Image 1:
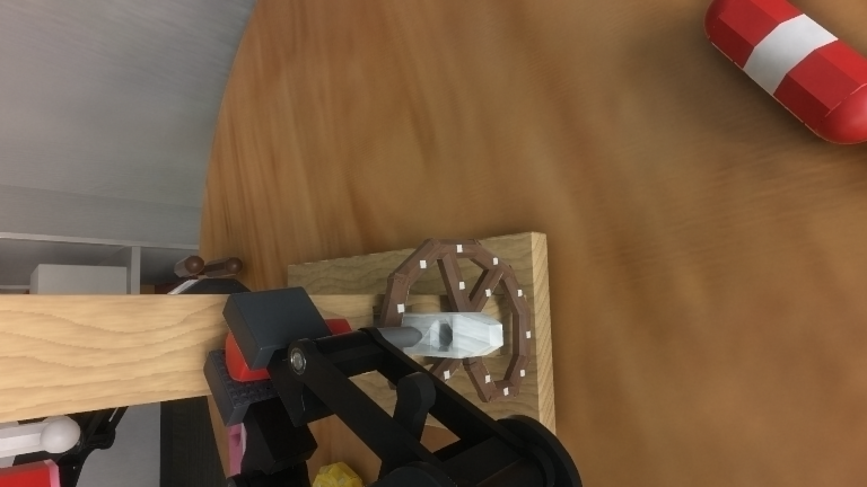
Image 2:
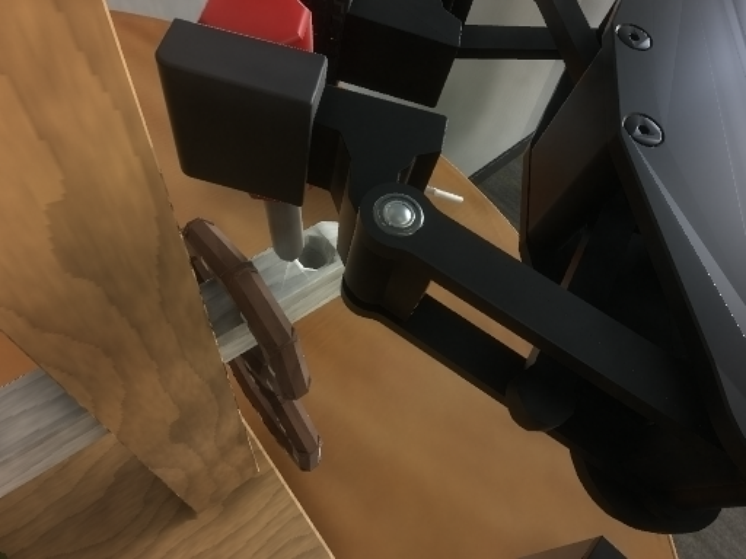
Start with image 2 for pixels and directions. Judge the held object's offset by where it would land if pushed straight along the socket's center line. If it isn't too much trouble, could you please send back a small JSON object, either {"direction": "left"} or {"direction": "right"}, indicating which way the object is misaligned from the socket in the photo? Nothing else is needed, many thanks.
{"direction": "left"}
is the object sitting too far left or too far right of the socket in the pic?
too far left
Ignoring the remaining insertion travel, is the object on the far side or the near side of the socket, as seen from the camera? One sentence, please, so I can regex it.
It is on the near side.
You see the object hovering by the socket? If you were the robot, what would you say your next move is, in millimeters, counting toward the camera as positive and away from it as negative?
-3 mm
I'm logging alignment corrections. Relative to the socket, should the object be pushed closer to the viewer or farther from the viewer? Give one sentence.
It should be pushed farther from the viewer.
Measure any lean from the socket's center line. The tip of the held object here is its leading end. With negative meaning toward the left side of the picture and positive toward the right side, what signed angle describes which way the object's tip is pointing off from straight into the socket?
+3°
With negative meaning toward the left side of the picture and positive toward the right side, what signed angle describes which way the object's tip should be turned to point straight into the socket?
-3°
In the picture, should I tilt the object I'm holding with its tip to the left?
Yes
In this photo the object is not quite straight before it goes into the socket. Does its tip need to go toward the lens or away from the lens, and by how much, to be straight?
Toward the lens, 3°
